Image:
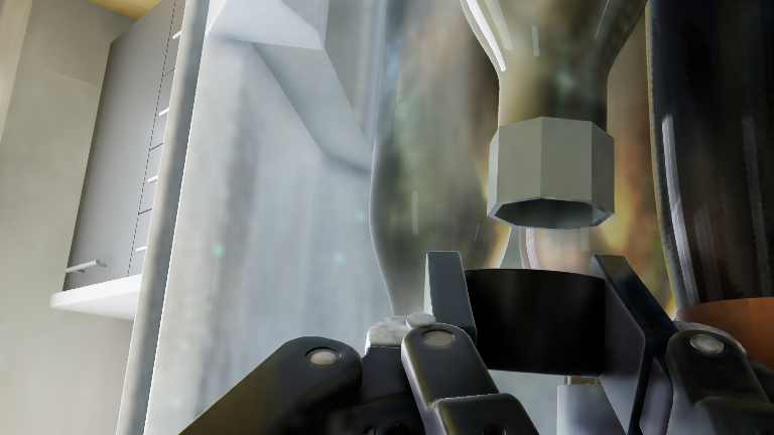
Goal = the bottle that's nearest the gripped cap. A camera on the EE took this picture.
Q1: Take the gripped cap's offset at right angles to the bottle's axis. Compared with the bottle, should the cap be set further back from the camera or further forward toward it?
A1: Further forward
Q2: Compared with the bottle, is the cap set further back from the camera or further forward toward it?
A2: Further back
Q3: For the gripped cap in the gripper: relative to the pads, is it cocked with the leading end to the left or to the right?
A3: right
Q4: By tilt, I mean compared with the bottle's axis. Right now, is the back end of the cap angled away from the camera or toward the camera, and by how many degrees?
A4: Away from the camera, 5 degrees
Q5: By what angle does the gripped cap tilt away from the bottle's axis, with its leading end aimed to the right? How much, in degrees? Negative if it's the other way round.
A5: 1
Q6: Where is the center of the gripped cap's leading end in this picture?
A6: [531, 276]
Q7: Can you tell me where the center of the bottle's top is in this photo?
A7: [548, 215]
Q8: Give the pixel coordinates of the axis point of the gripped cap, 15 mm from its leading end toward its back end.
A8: [528, 347]
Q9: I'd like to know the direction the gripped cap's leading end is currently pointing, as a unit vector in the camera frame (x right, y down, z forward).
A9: [0.07, -0.98, 0.16]
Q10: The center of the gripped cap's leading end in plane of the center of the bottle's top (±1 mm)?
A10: no
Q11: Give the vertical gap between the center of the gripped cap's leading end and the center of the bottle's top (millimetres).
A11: 11.3
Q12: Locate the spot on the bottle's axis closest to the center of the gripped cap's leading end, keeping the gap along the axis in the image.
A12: [547, 269]
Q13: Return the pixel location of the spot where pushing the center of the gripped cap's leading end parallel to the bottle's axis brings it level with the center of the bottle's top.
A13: [532, 224]
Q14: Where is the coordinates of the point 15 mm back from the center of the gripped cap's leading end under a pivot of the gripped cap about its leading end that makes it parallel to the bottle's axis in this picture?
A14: [530, 347]
